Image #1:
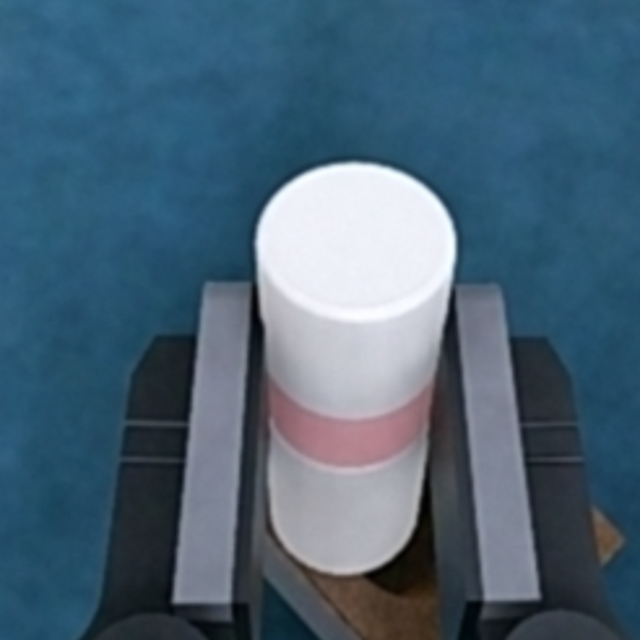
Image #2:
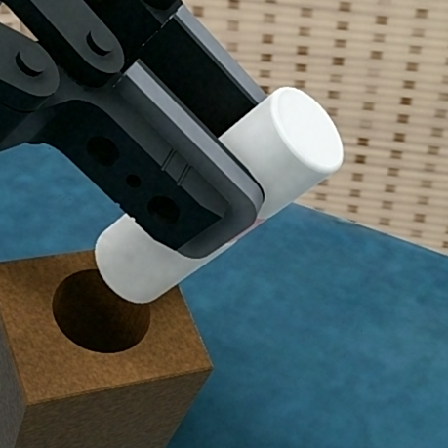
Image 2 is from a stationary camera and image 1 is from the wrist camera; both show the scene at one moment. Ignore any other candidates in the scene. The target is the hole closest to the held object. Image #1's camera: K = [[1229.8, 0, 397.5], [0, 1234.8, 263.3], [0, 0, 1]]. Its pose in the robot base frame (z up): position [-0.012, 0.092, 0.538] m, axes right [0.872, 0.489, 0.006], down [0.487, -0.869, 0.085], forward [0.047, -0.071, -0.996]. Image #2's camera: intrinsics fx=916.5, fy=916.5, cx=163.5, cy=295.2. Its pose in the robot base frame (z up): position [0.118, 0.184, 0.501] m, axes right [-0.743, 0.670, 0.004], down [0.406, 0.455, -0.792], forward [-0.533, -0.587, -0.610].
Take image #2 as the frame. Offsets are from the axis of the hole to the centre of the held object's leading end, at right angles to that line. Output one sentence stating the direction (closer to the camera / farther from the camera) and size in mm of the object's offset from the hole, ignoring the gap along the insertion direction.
The object is 11 mm farther from the camera.

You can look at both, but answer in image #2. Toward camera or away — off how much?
11 mm away from the camera.
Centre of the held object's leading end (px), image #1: (344, 507)
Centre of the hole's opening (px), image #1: (420, 513)
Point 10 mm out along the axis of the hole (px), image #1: (436, 508)
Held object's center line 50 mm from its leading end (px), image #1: (353, 294)
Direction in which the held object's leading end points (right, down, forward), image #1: [-0.06, 0.60, 0.80]
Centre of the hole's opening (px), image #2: (102, 310)
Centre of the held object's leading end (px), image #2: (127, 266)
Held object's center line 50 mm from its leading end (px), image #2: (274, 154)
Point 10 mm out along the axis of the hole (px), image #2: (111, 285)
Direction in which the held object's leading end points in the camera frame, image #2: [-0.62, 0.43, 0.66]
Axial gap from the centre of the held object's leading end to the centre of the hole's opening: 4 mm
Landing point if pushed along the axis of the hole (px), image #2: (123, 277)
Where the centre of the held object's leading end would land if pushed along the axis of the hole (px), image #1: (339, 509)
